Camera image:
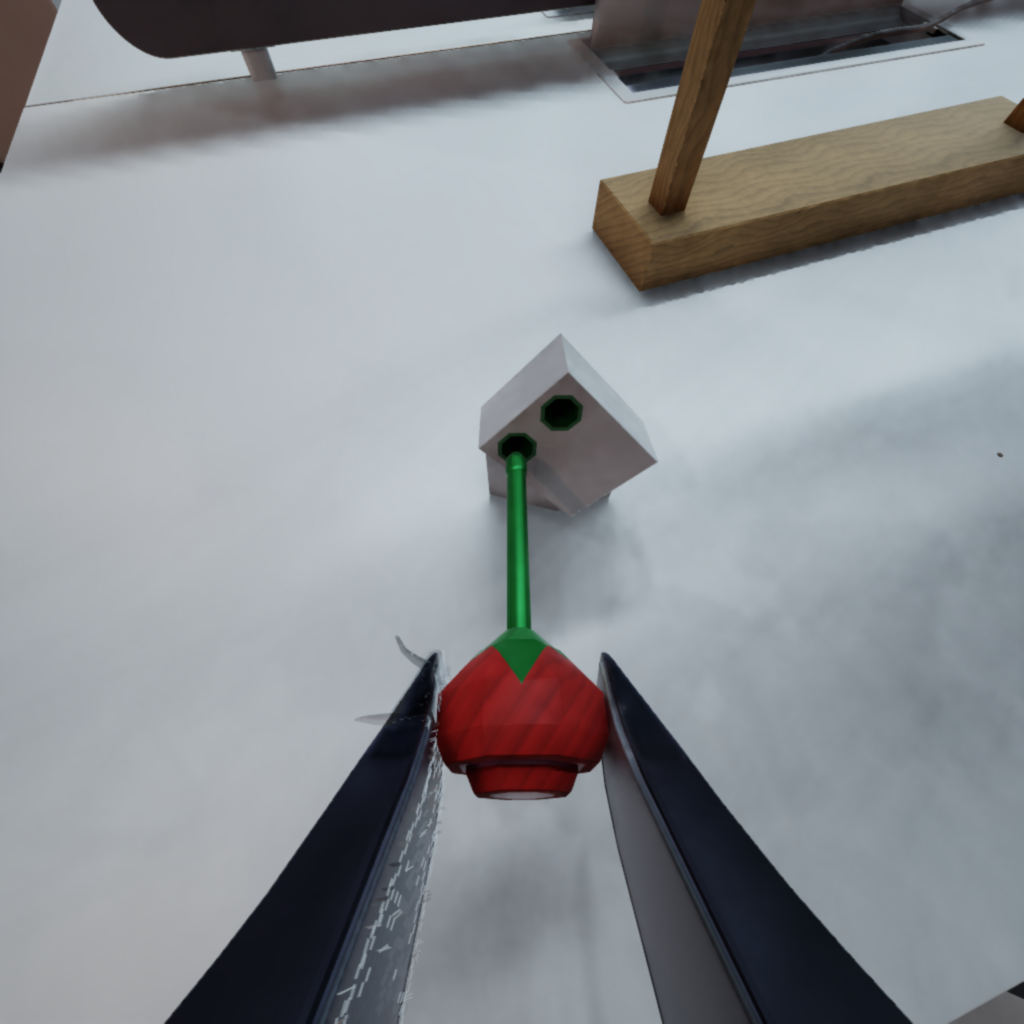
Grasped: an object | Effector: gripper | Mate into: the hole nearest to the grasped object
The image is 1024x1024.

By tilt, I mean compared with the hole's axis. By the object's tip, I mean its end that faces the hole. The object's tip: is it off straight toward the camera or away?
Toward, by 5°.
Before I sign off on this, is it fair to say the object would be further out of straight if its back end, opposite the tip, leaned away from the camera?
Yes
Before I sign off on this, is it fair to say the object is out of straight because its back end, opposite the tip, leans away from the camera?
Yes
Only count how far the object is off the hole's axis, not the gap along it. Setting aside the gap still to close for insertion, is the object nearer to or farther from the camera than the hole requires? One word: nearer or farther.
nearer
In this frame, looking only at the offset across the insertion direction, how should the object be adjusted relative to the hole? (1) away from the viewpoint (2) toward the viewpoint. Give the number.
1
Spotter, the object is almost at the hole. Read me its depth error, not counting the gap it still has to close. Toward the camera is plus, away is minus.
+1.7 mm
